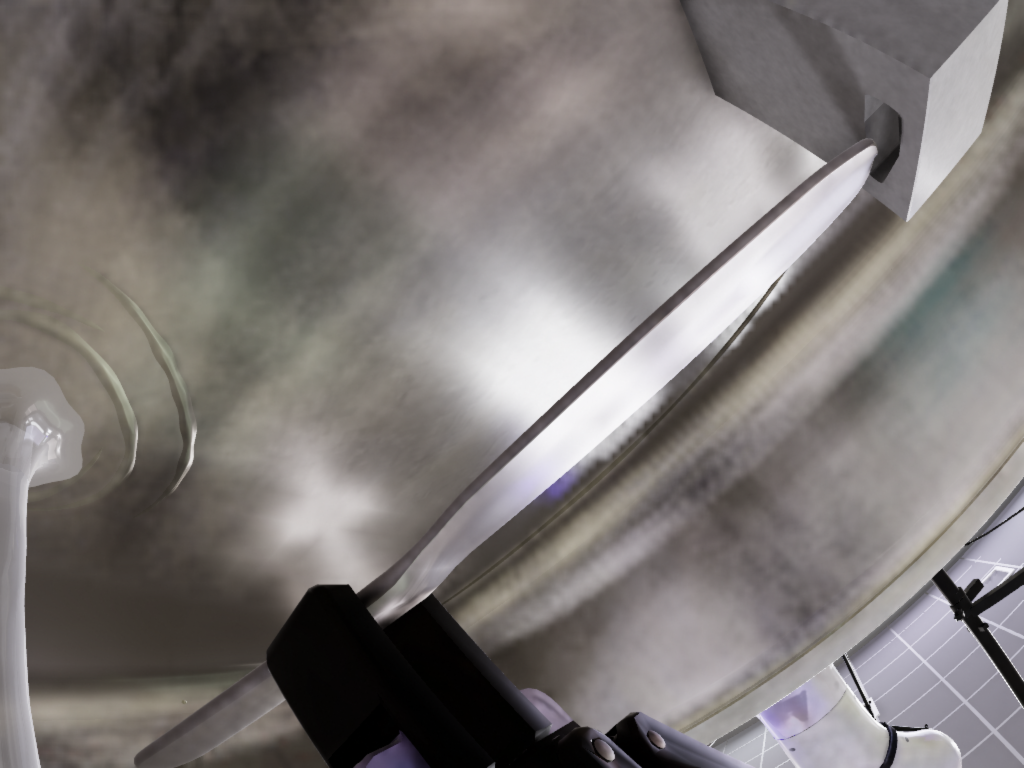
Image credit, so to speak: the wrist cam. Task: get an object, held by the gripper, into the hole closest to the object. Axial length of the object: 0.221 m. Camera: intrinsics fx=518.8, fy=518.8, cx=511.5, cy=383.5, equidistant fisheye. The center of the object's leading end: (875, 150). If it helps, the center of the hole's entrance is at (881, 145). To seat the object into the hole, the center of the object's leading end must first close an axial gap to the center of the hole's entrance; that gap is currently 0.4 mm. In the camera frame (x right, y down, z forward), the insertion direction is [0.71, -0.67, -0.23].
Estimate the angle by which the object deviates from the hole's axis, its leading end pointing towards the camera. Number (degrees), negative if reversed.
-5
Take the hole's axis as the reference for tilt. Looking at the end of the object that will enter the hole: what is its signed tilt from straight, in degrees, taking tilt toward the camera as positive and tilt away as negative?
-5°
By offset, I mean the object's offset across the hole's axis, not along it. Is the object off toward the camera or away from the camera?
away from the camera
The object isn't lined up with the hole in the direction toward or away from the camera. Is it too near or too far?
Too far
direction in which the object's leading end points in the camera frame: [0.72, -0.67, -0.16]
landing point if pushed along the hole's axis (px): (876, 149)
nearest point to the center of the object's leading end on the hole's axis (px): (879, 146)
